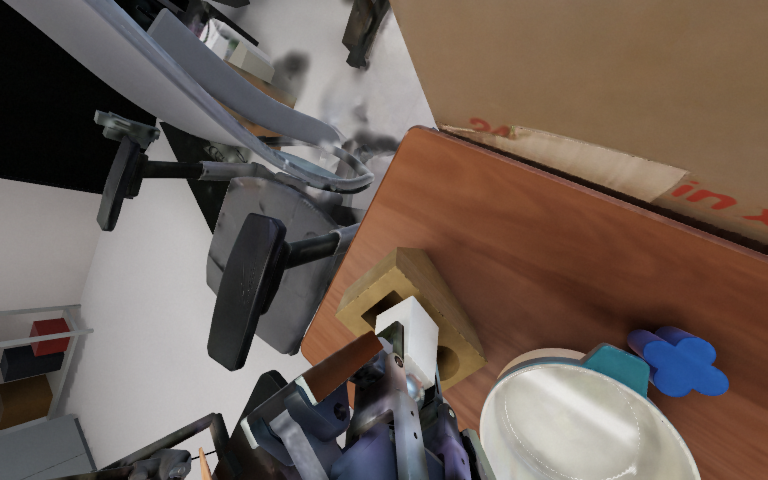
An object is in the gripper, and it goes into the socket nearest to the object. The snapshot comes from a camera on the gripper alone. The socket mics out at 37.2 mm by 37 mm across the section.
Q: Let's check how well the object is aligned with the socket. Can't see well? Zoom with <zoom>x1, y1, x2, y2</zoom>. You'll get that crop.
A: <zoom>340, 220, 500, 380</zoom>
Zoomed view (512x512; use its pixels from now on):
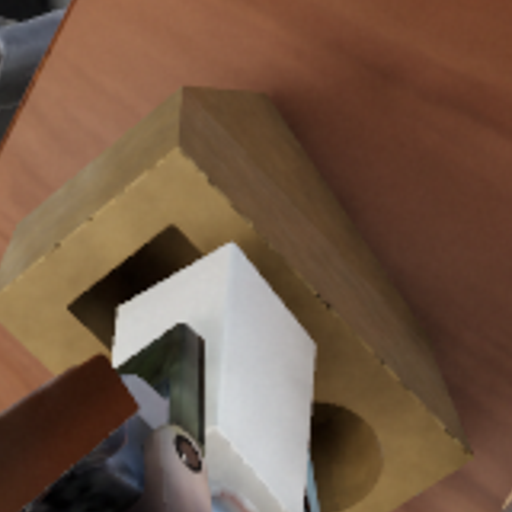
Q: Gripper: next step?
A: Tilt the object's back end 3° to the right and 3° toward the viewer, pivoting on its leading end. Turn it 6° anticlockwise, as seen from its back end. Move the object 12 mm to the left and 1 mm away from the viewer. Then push it straight in.
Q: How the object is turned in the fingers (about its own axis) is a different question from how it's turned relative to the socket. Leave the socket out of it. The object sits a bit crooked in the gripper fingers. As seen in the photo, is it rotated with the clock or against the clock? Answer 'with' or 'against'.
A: with
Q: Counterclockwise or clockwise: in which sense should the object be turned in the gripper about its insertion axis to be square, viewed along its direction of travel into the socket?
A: Counterclockwise
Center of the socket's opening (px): (167, 314)
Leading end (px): (216, 324)
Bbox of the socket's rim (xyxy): [65, 221, 270, 401]
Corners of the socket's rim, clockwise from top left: (65, 307), (172, 221), (270, 322), (161, 401)
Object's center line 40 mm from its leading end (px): (206, 442)
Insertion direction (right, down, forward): [0.07, -0.29, 0.95]
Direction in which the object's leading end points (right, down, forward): [0.13, -0.34, 0.93]
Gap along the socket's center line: 6 mm
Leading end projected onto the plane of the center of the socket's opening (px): (215, 312)
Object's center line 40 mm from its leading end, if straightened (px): (218, 435)
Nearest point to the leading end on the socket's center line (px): (166, 327)
